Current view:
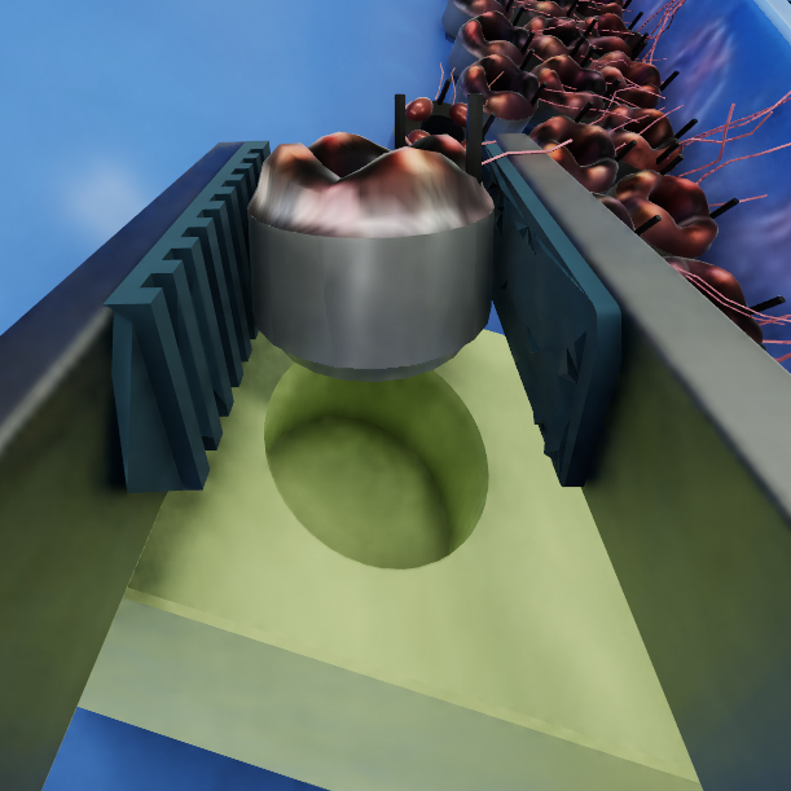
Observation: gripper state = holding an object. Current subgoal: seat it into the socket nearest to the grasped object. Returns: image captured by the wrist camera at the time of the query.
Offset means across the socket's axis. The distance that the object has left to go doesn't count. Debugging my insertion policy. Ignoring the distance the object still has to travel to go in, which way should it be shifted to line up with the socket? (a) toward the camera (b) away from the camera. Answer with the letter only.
a
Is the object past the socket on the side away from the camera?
Yes
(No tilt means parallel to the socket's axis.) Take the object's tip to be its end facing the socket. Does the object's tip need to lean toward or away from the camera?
It needs to lean away from the camera.
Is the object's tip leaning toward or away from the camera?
It's leaning toward the camera.
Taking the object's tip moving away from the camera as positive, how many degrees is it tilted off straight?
-6°
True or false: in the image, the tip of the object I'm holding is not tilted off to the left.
True
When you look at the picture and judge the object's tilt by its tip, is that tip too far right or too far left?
The tip is too far right.
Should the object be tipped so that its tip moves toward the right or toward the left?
Its tip should move toward the left.
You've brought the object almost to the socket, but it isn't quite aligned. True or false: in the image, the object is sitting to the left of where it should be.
True
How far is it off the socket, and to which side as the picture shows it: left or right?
6.4 mm to the left
